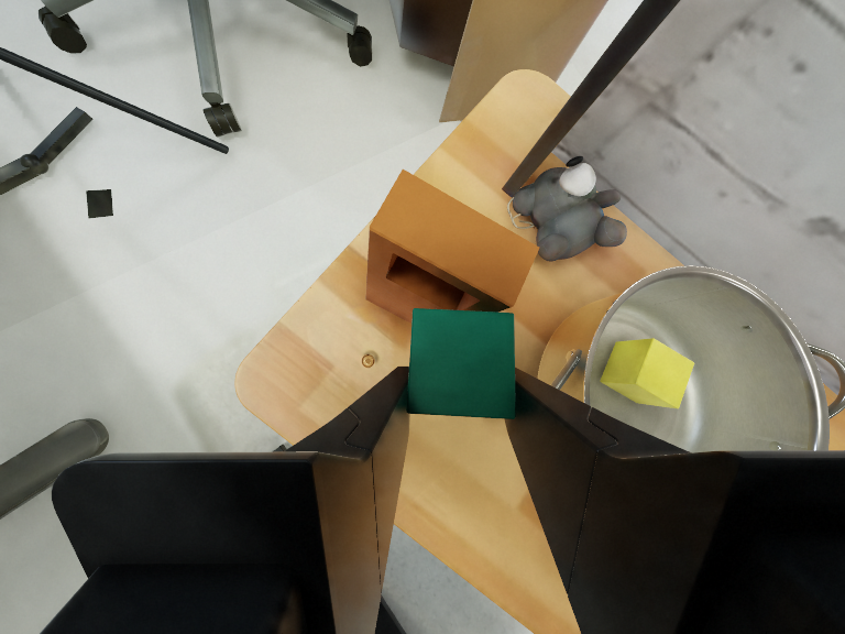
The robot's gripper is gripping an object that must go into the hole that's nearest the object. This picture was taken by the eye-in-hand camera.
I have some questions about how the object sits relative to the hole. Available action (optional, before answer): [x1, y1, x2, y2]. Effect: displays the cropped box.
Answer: [250, 180, 610, 540]
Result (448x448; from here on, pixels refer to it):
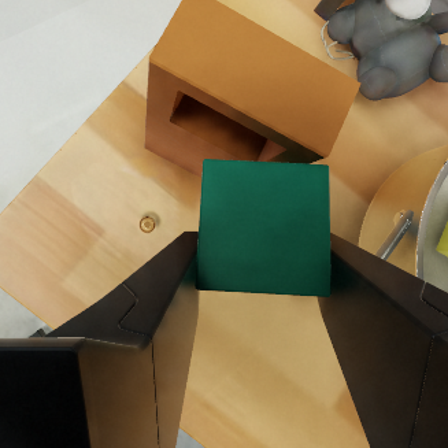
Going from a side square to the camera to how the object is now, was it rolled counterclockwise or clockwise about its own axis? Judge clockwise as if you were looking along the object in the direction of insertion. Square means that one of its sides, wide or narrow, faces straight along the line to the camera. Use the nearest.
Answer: clockwise
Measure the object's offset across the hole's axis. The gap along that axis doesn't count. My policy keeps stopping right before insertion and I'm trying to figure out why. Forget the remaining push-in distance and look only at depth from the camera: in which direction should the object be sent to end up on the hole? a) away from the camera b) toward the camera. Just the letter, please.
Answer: a
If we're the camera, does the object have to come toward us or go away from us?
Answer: away from us
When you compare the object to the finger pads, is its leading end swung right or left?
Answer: right
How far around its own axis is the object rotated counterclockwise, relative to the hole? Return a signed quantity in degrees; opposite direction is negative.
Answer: 12
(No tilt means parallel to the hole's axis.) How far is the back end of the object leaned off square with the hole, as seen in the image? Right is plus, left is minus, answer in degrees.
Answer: 23°
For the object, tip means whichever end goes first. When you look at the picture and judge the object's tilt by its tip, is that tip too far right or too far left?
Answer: The tip is too far left.
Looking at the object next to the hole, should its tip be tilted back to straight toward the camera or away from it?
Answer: Its tip should be tilted back toward the camera.
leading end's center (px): [259, 175]
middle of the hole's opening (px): [221, 133]
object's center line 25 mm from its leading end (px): [257, 272]
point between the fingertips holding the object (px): [247, 250]
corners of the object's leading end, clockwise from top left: [202, 157], [330, 164], [303, 188], [206, 183]
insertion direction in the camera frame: [0.44, -0.88, 0.20]
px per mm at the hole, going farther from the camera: 1.0
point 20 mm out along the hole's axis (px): [189, 197]
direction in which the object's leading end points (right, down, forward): [0.05, -0.97, 0.24]
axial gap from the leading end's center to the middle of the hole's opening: 7 mm
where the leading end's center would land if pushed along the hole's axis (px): [270, 151]
